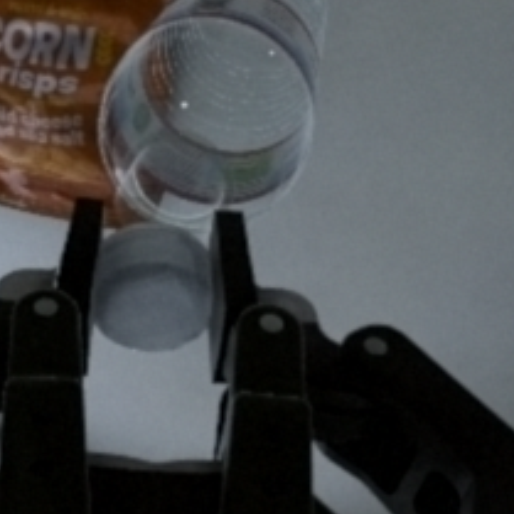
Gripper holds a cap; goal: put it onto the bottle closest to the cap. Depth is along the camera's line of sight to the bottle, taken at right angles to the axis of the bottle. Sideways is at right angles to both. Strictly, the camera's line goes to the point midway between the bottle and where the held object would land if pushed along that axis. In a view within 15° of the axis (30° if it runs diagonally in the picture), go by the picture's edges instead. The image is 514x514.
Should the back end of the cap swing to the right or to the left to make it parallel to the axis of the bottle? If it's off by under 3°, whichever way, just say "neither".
Left
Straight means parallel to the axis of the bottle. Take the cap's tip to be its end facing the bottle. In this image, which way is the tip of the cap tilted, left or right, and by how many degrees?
Left, 15 degrees
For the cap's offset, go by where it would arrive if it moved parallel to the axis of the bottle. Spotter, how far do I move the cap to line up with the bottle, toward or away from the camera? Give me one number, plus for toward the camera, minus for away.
+10.2 mm
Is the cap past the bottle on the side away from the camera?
Yes
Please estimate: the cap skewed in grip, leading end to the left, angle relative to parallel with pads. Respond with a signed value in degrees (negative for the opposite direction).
1
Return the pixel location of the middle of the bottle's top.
(176, 183)
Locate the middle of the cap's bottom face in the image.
(151, 271)
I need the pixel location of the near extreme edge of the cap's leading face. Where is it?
(172, 224)
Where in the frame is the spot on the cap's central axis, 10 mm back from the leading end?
(151, 298)
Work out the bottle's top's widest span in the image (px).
116 px
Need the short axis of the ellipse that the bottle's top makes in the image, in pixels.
96 px
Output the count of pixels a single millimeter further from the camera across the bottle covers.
3.3
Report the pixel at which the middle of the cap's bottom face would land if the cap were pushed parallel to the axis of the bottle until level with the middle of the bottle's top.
(175, 218)
